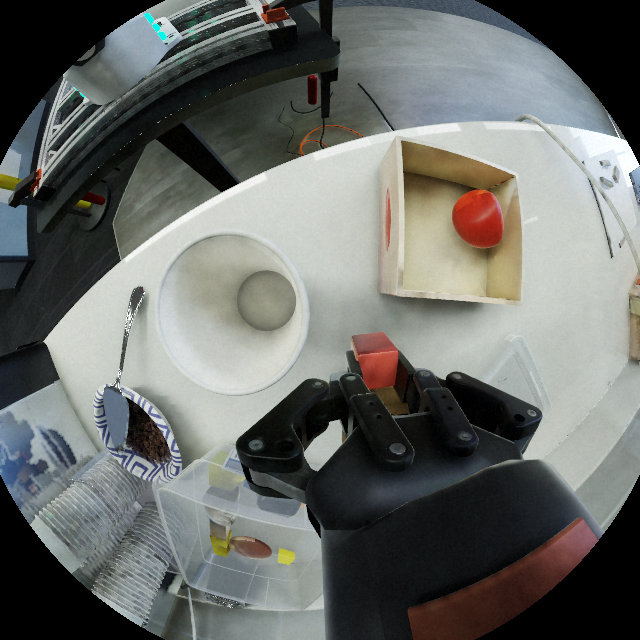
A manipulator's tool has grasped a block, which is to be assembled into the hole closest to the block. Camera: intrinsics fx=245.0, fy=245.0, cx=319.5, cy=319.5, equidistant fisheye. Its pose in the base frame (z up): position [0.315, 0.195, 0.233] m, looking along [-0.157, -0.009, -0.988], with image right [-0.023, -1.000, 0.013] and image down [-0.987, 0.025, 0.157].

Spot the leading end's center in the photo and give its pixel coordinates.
(372, 377)

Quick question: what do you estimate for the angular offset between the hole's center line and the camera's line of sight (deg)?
64

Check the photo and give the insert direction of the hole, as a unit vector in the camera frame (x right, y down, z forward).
[-0.02, 0.99, 0.16]

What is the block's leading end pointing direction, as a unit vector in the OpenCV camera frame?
[0.06, 0.96, 0.27]

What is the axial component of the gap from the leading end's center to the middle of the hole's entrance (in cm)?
1.1

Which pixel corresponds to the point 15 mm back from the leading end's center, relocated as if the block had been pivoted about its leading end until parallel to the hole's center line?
(374, 357)

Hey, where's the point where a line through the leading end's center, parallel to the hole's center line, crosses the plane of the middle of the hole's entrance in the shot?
(370, 391)

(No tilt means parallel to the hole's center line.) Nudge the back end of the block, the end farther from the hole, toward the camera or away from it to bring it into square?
Away from it

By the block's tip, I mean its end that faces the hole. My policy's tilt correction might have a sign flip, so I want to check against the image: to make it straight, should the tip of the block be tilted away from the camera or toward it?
The tip should be tilted toward the camera.

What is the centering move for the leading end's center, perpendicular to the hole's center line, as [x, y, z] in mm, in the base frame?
[-1.0, -21.8, 13.3]

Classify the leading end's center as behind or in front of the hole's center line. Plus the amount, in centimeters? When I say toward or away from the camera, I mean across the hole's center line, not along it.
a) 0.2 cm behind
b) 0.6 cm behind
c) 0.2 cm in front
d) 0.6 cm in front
b

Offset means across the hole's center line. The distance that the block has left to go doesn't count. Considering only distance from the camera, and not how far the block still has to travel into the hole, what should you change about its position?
Move it closer to the camera

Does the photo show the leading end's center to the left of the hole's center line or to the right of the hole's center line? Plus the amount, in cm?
2.5 cm left

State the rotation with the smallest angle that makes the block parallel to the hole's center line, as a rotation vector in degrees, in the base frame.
[0, 7, -5]

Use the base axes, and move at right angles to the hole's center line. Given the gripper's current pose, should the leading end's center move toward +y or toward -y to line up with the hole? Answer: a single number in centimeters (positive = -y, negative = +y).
2.2

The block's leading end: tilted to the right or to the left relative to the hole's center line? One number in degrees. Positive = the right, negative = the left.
3

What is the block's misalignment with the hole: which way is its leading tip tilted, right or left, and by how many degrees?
Right, 3 degrees
